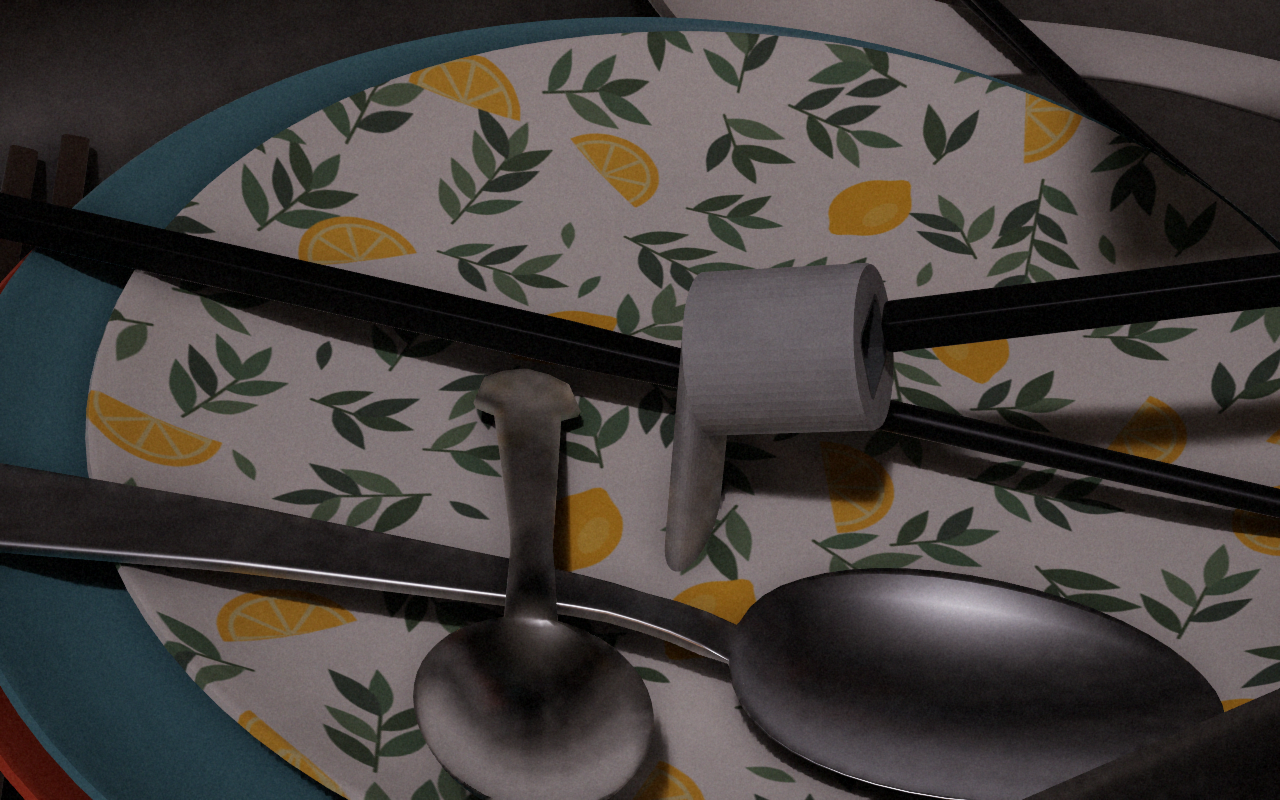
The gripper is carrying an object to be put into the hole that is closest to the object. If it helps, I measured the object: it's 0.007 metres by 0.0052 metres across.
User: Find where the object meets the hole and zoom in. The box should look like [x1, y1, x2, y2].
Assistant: [830, 190, 1080, 440]
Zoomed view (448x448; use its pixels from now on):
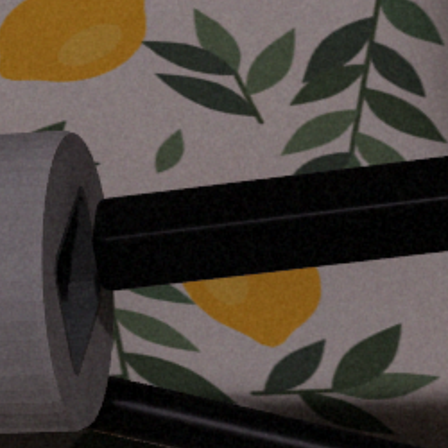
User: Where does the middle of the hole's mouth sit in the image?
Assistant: [79, 280]
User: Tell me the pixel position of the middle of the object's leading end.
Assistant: [97, 245]
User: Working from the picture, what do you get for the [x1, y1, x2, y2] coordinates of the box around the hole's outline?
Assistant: [54, 188, 102, 373]
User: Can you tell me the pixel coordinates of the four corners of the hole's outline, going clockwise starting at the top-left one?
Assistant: [82, 188], [102, 291], [76, 373], [54, 269]
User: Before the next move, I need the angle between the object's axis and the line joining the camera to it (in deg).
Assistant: 83
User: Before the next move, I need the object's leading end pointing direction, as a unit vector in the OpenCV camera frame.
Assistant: [-0.97, 0.11, 0.23]
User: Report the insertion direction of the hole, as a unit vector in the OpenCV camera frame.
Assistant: [-0.94, 0.03, 0.34]
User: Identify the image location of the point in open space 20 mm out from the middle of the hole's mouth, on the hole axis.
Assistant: [337, 269]
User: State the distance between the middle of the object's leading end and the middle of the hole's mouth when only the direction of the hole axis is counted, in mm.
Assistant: 1.3
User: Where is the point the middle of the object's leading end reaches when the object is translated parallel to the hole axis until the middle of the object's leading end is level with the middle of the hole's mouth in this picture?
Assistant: [80, 246]
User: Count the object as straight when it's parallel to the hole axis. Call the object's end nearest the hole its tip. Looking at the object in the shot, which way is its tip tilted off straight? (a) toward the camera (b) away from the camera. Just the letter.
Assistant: a
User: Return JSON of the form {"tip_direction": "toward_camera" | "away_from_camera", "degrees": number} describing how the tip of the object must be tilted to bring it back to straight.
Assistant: {"tip_direction": "away_from_camera", "degrees": 6}
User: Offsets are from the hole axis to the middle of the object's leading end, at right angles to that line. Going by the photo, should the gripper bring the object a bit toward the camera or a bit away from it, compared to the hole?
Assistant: A bit toward the camera, 1.0 mm.
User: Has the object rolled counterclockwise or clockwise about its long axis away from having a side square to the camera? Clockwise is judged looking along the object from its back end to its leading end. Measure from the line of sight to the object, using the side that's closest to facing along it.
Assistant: Counterclockwise
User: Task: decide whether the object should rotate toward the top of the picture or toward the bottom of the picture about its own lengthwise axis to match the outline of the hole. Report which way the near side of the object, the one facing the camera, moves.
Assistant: Down
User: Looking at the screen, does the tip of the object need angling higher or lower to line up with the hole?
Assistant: Higher
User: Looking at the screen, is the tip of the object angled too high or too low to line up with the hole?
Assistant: Too low
